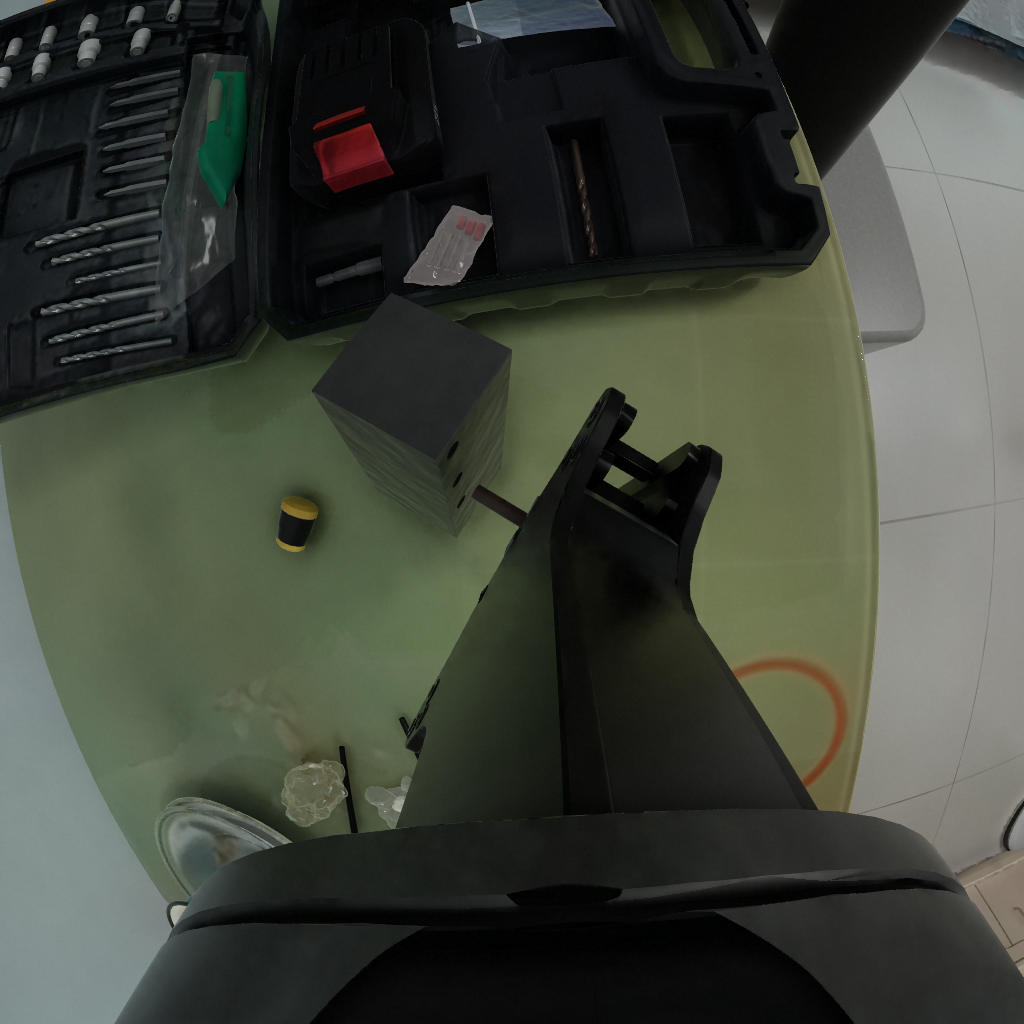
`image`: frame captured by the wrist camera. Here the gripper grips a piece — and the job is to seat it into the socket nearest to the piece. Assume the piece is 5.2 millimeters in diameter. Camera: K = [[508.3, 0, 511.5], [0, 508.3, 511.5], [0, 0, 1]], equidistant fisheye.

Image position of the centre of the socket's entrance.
(457, 479)
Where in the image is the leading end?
(475, 491)
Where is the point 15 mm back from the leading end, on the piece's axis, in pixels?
(514, 514)
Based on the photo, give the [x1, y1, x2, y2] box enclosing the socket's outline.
[452, 471, 462, 487]
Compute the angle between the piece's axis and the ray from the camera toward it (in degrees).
82°
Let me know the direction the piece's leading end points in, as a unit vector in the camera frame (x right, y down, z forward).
[-0.85, -0.52, 0.06]
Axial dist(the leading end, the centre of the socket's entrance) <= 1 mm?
no
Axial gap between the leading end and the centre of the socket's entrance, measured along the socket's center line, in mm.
7.0 mm
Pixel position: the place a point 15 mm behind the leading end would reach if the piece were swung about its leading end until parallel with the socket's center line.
(515, 513)
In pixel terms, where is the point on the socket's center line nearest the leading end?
(475, 490)
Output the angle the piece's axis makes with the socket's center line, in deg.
2°
